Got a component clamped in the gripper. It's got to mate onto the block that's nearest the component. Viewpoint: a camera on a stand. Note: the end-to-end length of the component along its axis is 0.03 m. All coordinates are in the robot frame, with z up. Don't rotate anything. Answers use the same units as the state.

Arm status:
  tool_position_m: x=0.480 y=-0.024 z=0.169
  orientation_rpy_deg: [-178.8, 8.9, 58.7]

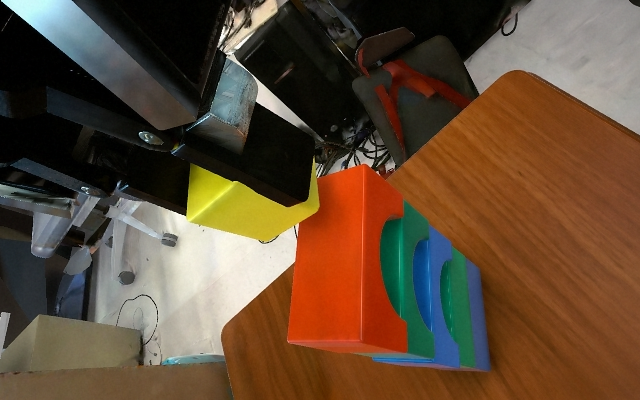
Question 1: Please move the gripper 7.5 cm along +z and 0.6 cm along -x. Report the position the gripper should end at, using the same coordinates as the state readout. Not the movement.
x=0.474 y=-0.024 z=0.244
